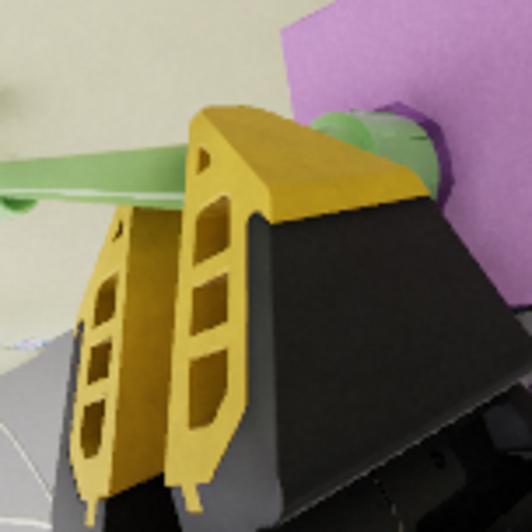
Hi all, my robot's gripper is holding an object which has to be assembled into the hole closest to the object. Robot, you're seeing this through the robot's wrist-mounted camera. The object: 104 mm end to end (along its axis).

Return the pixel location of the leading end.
(391, 174)
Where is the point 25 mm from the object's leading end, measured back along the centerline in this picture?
(318, 175)
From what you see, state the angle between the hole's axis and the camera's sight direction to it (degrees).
36
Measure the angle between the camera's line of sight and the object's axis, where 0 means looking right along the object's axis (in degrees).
42
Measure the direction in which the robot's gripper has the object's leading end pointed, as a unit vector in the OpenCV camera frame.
[0.77, 0.01, 0.64]
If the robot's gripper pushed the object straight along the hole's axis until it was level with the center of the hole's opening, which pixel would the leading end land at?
(400, 174)
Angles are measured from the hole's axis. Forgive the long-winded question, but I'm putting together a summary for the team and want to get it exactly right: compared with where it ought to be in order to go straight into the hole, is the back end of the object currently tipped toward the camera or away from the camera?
Away
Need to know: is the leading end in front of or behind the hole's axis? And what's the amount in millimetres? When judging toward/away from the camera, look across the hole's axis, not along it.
3 mm in front
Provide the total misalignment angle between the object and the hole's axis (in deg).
6
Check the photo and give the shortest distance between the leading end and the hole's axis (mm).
3
